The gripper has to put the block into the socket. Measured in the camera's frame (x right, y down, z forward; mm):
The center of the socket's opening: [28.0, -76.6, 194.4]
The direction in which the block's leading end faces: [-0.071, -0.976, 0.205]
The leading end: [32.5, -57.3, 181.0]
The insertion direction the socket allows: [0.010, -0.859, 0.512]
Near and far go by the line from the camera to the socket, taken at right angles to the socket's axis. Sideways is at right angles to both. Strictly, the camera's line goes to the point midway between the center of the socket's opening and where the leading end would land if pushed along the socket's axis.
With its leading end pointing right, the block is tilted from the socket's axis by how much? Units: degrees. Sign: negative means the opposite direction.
-0.4

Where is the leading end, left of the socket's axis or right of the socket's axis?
right

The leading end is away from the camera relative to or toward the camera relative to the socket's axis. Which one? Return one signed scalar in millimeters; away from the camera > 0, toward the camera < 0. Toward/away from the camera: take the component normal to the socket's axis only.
-1

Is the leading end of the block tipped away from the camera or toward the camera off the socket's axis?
toward
